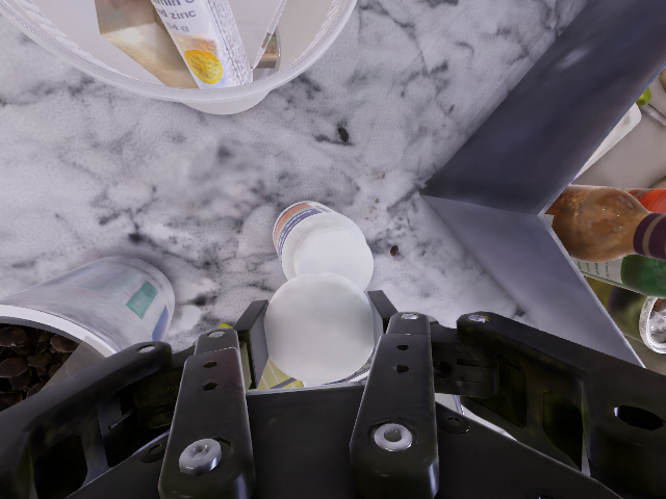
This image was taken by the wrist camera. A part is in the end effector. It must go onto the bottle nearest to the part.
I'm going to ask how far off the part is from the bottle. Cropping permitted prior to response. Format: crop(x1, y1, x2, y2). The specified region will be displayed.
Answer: crop(160, 200, 410, 450)
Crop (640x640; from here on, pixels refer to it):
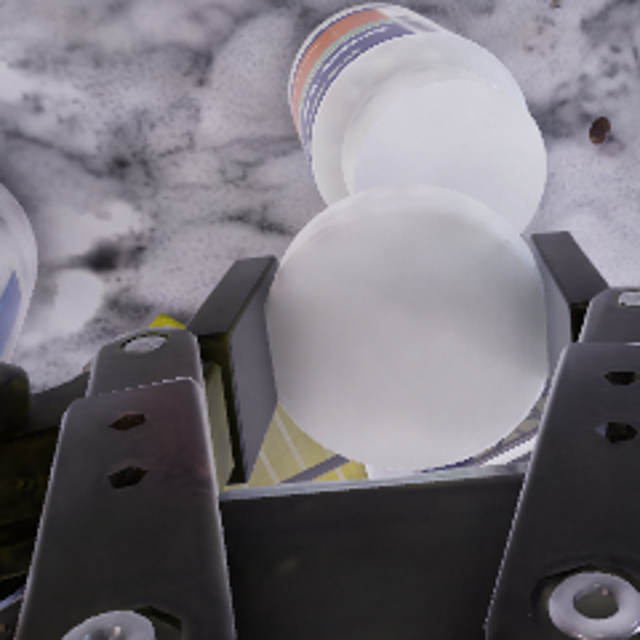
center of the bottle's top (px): (453, 178)
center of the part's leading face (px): (409, 313)
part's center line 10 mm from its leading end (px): (408, 342)
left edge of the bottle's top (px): (353, 186)
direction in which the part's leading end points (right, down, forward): [-0.02, -0.25, 0.97]
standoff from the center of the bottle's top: 29.4 mm
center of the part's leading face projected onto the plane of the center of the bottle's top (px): (378, 247)

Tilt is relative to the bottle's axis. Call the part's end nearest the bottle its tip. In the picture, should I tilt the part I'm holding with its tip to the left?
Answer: Yes

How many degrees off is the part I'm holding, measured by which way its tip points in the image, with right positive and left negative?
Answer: 13°

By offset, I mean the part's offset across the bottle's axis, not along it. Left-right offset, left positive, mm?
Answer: 15.7 mm

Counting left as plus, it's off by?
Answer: 15.7 mm

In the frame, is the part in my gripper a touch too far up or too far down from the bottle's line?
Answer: down

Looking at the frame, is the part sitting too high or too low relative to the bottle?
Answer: Too low
